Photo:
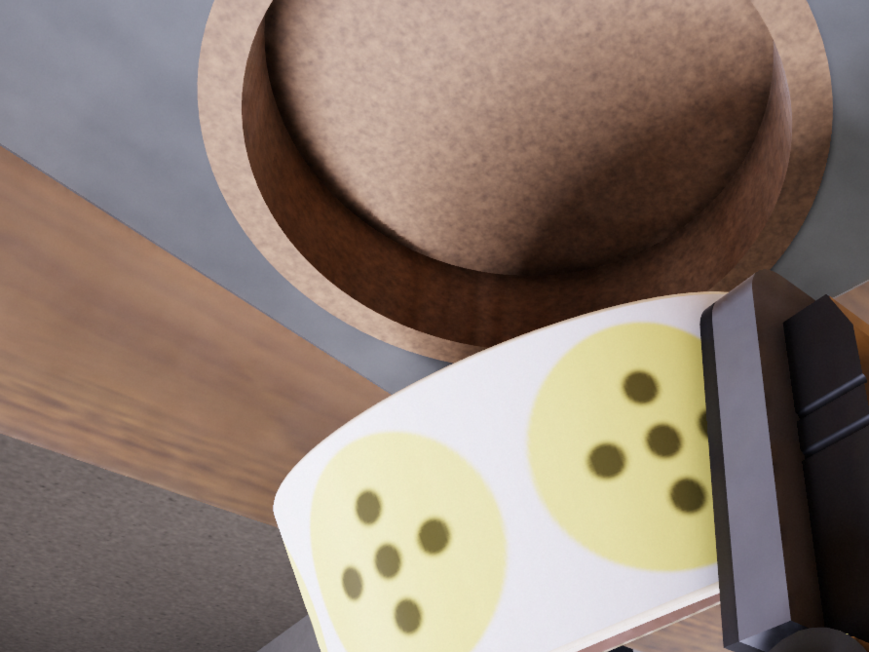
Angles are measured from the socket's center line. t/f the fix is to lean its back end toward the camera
true
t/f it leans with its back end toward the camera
false
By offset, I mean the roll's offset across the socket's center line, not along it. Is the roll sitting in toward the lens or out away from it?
out
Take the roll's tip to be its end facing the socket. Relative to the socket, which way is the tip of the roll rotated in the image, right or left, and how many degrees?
Left, 22 degrees
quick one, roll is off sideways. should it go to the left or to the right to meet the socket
to the left
